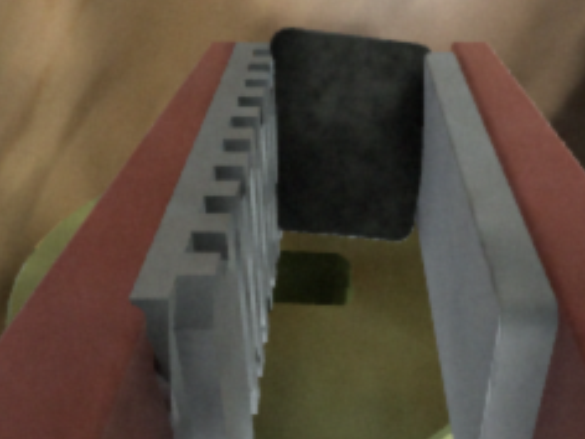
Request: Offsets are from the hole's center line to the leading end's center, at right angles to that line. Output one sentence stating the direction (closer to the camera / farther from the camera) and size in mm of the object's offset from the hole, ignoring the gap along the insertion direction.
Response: The object is 6.8 mm closer to the camera.
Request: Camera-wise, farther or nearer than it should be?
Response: Nearer
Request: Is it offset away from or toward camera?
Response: Toward
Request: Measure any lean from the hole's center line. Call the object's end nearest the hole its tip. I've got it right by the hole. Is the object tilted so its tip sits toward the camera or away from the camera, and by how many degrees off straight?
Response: Tip toward the camera, 19°
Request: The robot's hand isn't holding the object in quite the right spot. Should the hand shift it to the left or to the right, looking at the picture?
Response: It should shift it to the left.
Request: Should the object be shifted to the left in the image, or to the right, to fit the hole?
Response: It should be shifted to the left.
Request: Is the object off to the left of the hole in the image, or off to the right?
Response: It's off to the right.
